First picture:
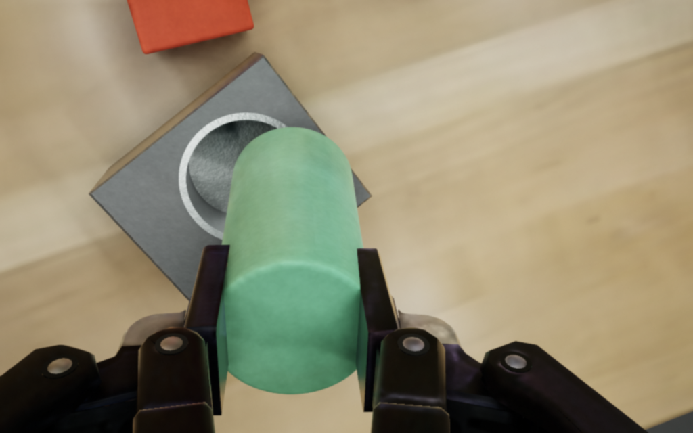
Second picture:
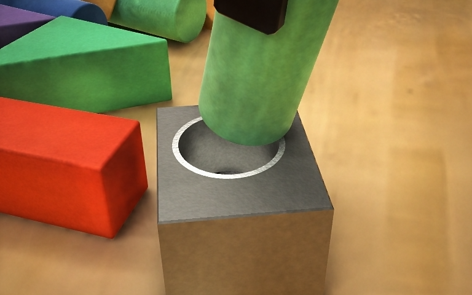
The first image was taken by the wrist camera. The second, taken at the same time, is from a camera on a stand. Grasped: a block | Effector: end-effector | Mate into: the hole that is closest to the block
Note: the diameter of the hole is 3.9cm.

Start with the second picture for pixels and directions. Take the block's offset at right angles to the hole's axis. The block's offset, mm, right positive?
7 mm
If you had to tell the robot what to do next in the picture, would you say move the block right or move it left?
I'd say move it left.
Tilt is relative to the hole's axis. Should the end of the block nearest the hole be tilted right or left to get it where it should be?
right
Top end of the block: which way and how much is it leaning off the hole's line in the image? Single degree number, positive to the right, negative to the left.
11°
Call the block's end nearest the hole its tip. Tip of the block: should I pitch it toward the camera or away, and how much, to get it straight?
Toward, 14°
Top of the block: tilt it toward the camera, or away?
Away
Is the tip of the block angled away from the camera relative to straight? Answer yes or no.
yes
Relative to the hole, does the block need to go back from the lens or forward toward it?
Forward toward the lens, 12 mm.
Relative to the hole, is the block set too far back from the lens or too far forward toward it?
Too far back from the lens, 12 mm.
